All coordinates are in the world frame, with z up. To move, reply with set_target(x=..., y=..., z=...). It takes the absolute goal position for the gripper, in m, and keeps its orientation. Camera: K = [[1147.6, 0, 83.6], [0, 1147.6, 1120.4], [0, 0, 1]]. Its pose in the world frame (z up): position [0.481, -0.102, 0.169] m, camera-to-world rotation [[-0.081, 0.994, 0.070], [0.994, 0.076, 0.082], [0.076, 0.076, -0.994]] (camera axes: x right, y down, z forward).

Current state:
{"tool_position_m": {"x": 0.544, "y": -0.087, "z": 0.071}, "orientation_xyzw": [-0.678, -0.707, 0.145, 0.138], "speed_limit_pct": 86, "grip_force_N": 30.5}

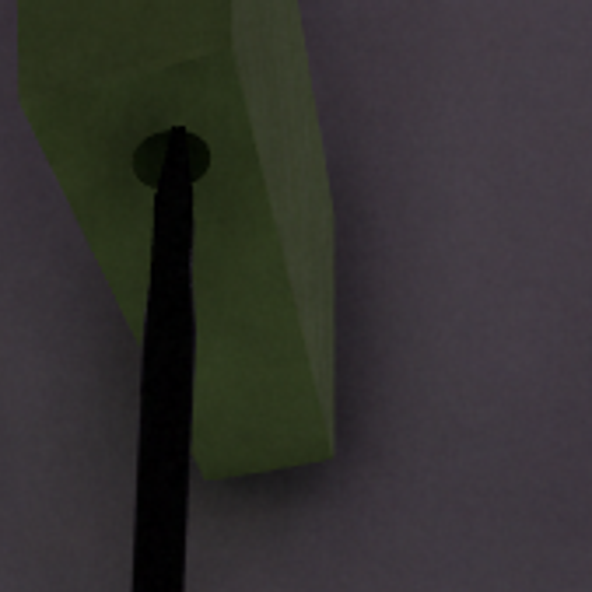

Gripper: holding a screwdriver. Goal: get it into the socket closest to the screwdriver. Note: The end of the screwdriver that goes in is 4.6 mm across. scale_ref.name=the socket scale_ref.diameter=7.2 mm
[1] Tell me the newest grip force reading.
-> 30.5 N
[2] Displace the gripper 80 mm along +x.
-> set_target(x=0.624, y=-0.087, z=0.071)
